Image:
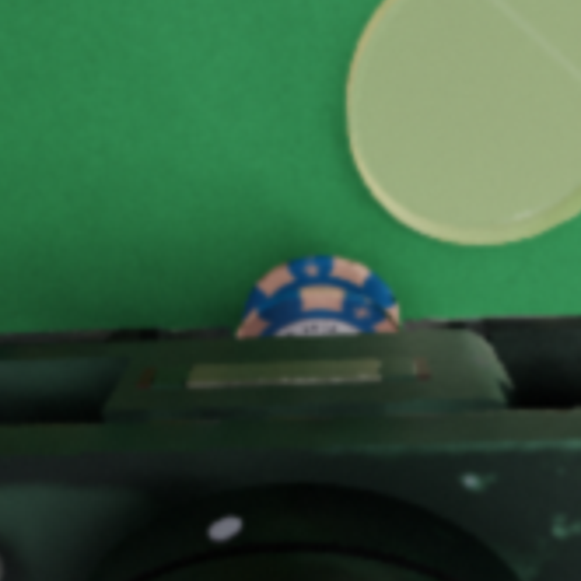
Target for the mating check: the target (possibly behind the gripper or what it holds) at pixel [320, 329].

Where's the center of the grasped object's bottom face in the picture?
[319, 351]
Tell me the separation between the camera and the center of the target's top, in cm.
18.8 cm
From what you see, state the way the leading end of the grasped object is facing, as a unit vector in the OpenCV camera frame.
[0.01, -0.70, 0.72]
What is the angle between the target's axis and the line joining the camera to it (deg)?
36
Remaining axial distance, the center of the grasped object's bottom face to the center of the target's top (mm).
13 mm
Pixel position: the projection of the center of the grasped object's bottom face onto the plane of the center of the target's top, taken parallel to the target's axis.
[319, 318]
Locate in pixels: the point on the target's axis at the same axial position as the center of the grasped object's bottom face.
[320, 361]
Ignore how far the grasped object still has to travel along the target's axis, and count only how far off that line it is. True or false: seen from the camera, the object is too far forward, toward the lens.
True
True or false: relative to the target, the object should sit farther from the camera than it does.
True
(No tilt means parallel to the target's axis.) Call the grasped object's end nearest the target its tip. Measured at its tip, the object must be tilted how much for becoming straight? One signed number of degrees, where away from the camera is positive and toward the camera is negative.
+6°
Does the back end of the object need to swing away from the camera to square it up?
No
